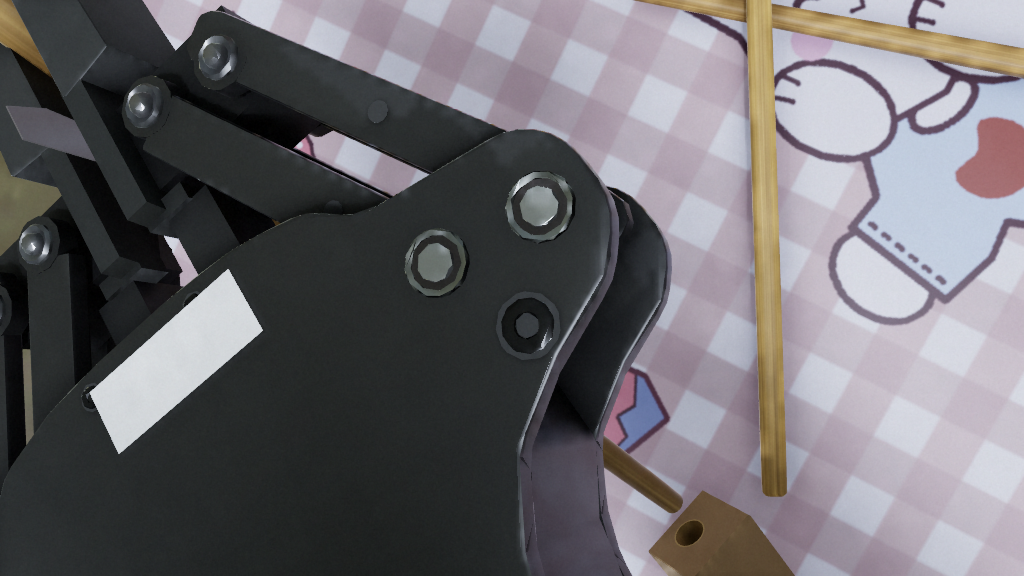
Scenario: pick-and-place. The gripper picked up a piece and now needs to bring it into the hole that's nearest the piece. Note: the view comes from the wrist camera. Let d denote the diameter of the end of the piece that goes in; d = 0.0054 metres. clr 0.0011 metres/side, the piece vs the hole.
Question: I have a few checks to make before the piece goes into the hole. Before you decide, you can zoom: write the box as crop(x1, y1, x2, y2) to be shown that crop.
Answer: crop(570, 356, 790, 576)
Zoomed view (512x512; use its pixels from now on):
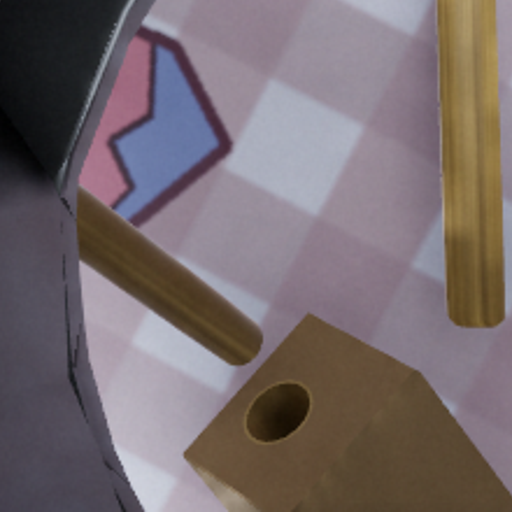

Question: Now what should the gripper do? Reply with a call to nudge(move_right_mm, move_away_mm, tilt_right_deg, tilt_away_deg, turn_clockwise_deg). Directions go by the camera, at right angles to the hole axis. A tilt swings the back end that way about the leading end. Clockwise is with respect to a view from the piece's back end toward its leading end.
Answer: nudge(-1.6, 7.0, 9, 16, 0)
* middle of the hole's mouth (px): (277, 412)
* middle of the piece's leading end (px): (245, 345)
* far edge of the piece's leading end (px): (231, 329)
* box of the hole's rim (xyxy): [246, 382, 309, 441]
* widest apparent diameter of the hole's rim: 71 px
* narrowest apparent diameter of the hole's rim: 49 px
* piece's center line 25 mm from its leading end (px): (111, 246)
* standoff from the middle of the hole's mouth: 15.1 mm
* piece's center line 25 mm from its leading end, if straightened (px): (114, 179)
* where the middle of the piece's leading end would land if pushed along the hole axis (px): (319, 439)
